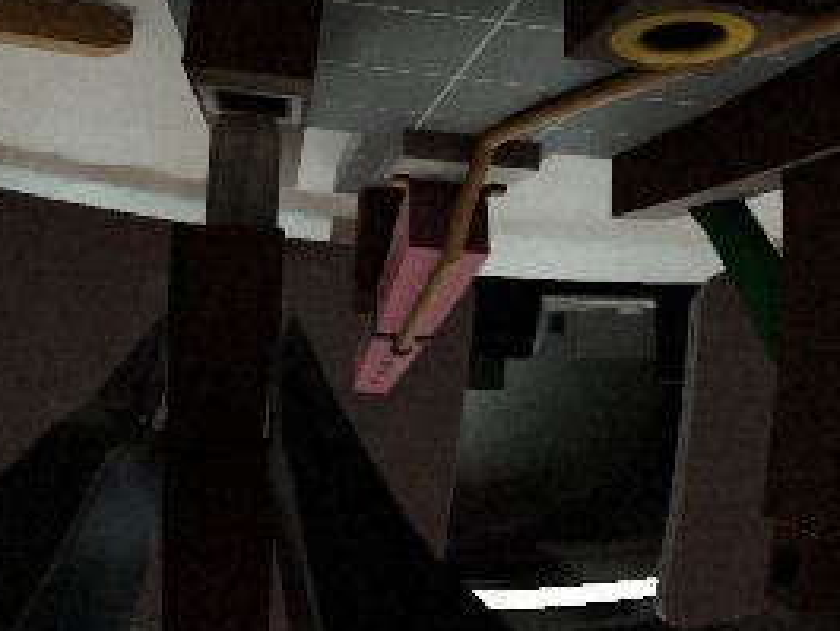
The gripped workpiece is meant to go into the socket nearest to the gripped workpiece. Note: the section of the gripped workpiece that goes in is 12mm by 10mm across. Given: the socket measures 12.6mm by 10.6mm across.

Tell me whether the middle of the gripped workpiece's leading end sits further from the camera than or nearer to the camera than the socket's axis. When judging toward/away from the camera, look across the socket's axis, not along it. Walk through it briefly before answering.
Leading end at [248, 119], socket at [251, 105]
Gap along the axis ≈ 3.3 mm
Pushed straight in, it lands at [251, 98]
Its miss has a component of 7.3 px nearer to the camera
Scale that way ≈ 1.57 px/mm
Offset = 7.3 / 1.57 = 4.6 mm
Answer: nearer
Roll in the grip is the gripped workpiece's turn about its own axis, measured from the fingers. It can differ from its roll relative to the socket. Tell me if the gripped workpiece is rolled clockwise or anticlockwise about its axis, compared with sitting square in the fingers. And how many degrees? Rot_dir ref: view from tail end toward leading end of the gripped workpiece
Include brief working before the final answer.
Across its leading end, its midline runs from [219, 118] to [277, 121]
Square in the fingers, that would run from [219, 118] to [277, 120]
So it's rolled about 2° clockwise
Answer: 2 degrees clockwise
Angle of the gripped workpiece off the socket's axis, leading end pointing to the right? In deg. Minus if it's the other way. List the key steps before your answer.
Leading end at [248, 119]
50 mm back along its center line: [234, 453]
If it were straight, that would be at [201, 455]
The difference has a component of 32.3 px to the right
At about 7.05 px/mm, that's 32.3 / 7.05 = 4.6 mm
Its tail end leans asin(4.6 / 50) = 5° that way, so its leading end points to the left
Answer: -5
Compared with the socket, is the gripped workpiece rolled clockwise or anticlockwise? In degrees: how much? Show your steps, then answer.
Across its leading end, its midline runs from [219, 118] to [277, 121]
Matched to the socket, that would run from [219, 118] to [277, 120]
So it's rolled about 0°
Answer: 0 degrees
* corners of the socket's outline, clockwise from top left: [211, 89], [288, 99], [287, 120], [218, 110]
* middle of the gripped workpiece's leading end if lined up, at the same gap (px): [248, 126]
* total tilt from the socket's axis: 6 degrees
